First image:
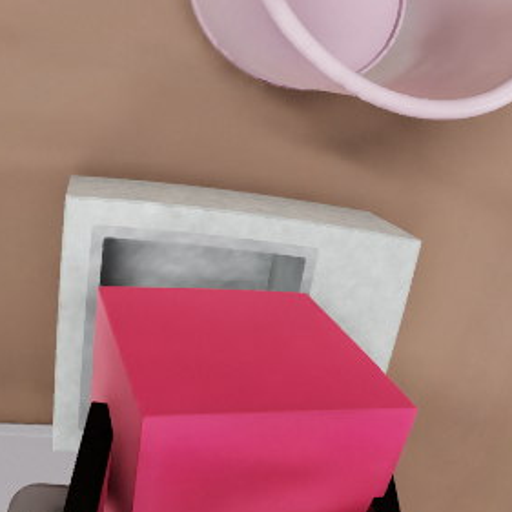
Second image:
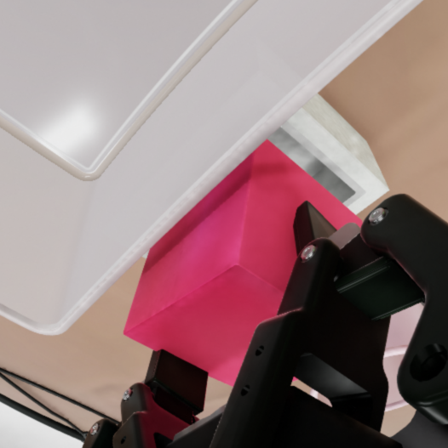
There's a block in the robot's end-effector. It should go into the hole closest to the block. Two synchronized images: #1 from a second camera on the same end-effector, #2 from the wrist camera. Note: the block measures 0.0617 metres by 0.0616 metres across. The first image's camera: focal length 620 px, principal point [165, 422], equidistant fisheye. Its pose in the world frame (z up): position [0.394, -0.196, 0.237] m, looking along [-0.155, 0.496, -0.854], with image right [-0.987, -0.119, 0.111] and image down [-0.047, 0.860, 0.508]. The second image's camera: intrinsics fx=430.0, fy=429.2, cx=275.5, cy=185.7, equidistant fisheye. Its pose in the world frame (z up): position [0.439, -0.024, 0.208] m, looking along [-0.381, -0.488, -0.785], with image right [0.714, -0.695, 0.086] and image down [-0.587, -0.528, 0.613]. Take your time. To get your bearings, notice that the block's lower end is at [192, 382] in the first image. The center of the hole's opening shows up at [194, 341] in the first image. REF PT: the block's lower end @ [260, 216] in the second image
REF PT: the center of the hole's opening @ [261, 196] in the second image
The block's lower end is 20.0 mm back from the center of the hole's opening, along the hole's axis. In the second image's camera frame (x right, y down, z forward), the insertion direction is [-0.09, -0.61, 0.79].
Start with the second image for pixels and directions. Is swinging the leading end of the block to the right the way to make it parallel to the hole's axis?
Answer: no
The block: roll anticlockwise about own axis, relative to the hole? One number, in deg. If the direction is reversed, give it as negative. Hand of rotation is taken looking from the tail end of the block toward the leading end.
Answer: 0.9
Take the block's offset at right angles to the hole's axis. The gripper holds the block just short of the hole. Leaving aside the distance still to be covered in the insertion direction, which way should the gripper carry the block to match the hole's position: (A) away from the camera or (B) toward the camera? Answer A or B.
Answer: A
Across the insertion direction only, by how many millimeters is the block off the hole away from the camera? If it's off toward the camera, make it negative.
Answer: -5.6 mm
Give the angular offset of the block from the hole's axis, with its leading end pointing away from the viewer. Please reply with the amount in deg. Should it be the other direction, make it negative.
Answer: -1.7
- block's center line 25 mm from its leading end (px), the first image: [216, 430]
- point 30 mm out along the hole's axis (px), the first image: [210, 383]
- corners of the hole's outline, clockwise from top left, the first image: [103, 237], [306, 257], [268, 430], [88, 422]
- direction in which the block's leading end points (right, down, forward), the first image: [-0.22, -0.57, 0.79]
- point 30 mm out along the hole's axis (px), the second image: [265, 242]
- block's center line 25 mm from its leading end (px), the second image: [255, 262]
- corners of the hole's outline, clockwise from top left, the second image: [164, 200], [260, 110], [356, 192], [262, 262]
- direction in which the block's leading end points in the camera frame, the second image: [0.05, -0.64, 0.76]
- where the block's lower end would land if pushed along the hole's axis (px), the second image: [258, 187]
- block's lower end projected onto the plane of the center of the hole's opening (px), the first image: [183, 355]
